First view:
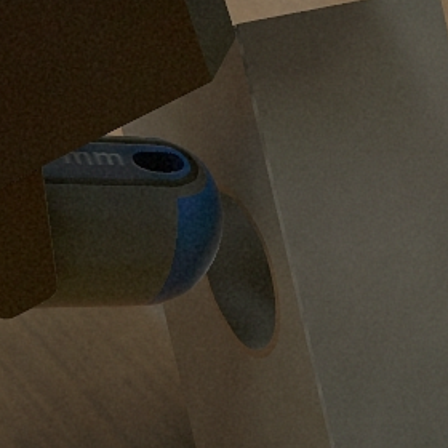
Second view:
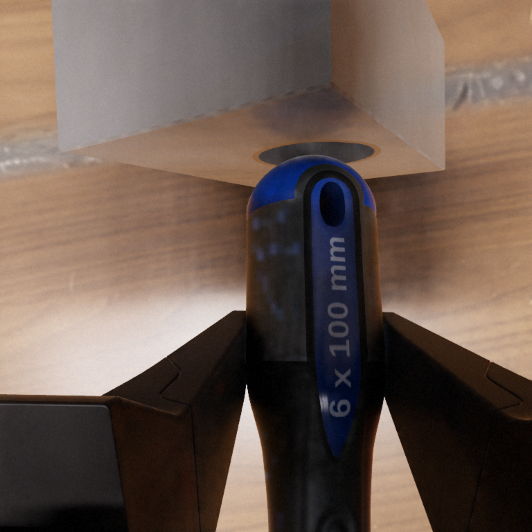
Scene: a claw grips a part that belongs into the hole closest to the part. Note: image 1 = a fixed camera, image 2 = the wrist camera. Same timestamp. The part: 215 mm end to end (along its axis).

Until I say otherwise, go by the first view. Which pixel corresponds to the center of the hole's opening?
(236, 271)
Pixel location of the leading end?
(207, 222)
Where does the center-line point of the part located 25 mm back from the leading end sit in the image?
(97, 220)
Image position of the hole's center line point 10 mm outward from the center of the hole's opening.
(193, 283)
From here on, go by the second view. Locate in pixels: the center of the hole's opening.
(315, 155)
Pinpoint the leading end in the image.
(309, 166)
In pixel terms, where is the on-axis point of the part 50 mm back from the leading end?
(314, 352)
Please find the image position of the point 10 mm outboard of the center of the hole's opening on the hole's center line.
(316, 189)
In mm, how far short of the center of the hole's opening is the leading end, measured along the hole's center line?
5.3 mm
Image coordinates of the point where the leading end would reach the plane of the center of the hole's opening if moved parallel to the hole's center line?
(308, 146)
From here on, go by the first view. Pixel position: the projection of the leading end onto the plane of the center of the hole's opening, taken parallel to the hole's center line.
(230, 215)
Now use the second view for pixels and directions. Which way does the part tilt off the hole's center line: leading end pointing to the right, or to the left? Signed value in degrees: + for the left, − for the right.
0
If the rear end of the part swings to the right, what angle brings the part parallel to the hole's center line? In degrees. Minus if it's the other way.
0
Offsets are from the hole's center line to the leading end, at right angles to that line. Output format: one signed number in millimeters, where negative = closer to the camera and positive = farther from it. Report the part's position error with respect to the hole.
-12.6
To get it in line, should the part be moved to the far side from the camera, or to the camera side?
To the far side from the camera, 12.6 mm.
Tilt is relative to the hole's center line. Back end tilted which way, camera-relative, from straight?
Toward the camera.
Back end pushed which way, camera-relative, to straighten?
Away from the camera.
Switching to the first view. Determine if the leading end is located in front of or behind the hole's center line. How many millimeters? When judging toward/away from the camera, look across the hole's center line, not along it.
in front, 5.3 mm
